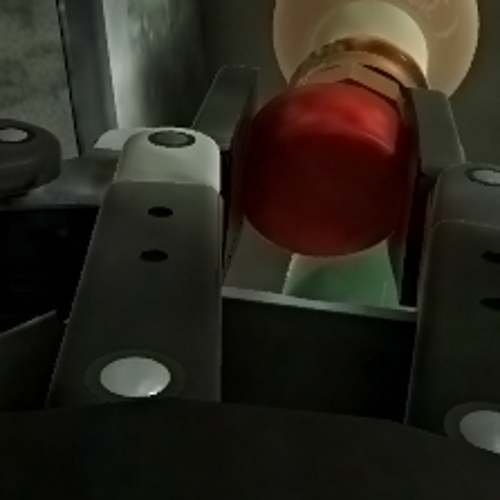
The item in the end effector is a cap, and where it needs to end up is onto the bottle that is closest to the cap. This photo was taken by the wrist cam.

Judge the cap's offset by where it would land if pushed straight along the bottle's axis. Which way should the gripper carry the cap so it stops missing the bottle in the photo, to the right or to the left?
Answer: It should carry it to the right.
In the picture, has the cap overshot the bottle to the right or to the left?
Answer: It has overshot to the left.
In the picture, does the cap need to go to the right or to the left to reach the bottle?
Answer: It needs to go to the right.
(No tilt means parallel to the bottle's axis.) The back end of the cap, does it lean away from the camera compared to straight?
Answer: Yes
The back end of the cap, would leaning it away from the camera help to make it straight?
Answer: No
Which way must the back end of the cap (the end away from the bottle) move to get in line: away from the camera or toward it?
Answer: Toward it
